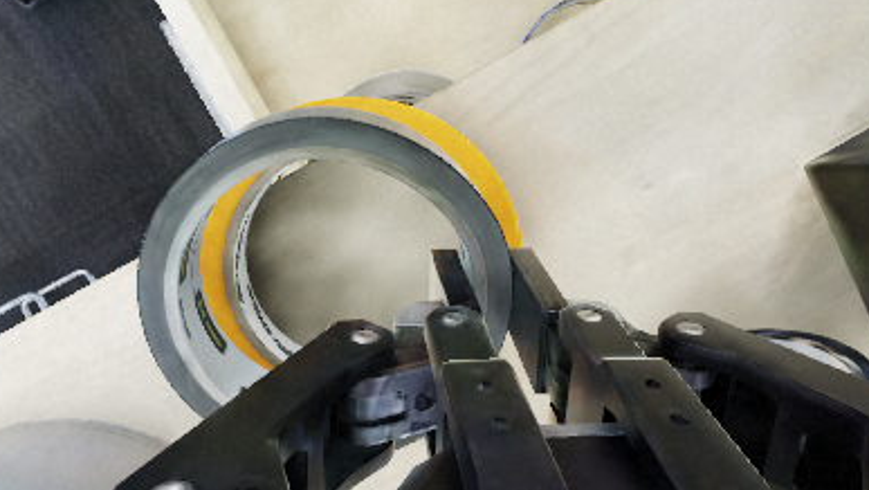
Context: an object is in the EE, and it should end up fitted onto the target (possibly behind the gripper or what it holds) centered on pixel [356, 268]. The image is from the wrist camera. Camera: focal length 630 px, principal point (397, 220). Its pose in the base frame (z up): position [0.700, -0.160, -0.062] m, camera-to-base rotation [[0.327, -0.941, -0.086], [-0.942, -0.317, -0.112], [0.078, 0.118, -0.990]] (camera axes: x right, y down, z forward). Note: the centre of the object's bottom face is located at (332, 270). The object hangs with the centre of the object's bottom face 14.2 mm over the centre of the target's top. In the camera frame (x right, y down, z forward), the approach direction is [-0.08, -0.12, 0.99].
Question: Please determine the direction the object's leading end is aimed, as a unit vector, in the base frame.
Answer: [0.18, 0.04, -0.98]

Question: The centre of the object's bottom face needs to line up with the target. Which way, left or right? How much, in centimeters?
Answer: right, 0.71 cm

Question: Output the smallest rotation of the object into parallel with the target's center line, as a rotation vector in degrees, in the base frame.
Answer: [-2, 10, 0]

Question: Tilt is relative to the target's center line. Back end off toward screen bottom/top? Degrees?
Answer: Toward screen bottom, 10.3°

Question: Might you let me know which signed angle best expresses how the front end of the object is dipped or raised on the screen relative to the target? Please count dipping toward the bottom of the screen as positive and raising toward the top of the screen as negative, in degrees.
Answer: -10.3°

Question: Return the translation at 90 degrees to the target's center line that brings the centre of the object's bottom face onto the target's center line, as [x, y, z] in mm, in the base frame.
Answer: [0.2, -7.5, 0.0]

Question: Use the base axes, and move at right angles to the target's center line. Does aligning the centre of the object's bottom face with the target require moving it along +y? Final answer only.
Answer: no

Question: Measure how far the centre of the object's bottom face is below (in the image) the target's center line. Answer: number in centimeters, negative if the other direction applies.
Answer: -0.23

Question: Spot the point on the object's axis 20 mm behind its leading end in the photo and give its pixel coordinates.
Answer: (328, 298)

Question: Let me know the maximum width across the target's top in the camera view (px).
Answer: 342 px

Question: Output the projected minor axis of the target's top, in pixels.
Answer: 333 px

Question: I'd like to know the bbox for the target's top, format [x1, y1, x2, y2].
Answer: [181, 96, 523, 430]

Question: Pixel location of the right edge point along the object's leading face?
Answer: (494, 269)

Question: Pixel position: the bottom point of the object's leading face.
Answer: (335, 412)

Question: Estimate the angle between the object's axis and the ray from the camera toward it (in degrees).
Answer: 21.7°

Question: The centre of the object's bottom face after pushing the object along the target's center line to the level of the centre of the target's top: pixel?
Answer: (333, 261)

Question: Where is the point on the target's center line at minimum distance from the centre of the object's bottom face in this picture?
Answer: (356, 277)
